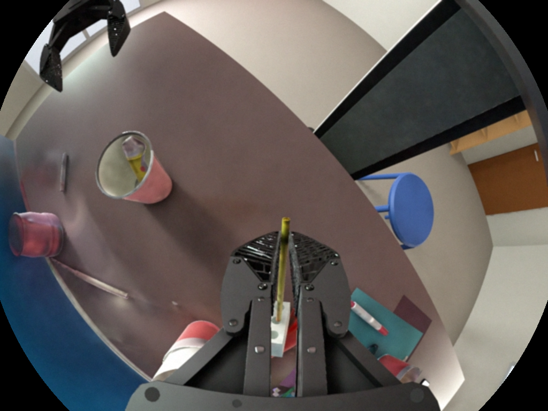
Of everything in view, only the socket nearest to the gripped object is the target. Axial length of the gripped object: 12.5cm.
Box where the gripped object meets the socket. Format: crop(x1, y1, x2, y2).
crop(240, 260, 340, 360)
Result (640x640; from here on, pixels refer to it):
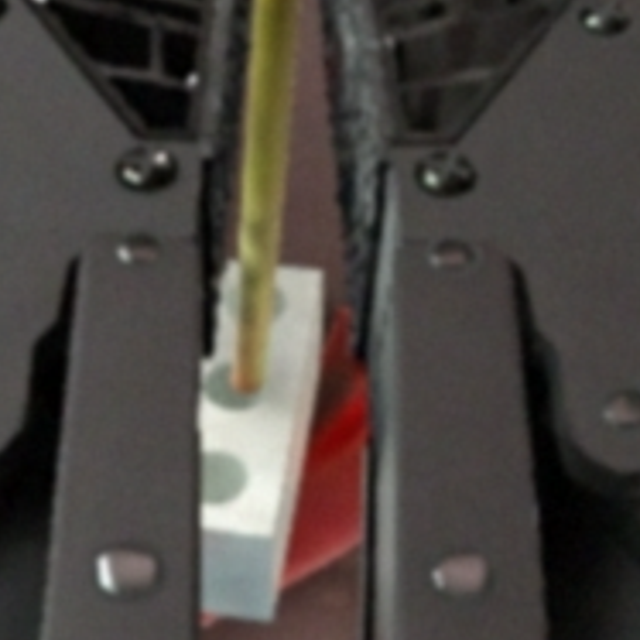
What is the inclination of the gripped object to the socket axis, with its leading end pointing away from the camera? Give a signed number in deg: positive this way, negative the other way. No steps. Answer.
2
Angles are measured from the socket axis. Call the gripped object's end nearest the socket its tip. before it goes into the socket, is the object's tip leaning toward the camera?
no
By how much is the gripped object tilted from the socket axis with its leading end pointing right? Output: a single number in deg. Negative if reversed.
-3
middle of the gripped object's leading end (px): (249, 381)
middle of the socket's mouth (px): (236, 385)
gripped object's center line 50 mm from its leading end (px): (265, 191)
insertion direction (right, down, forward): [0.02, 0.94, 0.34]
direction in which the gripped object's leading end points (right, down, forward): [-0.03, 0.93, 0.37]
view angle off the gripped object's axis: 36°
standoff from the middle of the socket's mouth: 2 mm
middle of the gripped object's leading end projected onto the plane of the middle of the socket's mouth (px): (249, 387)
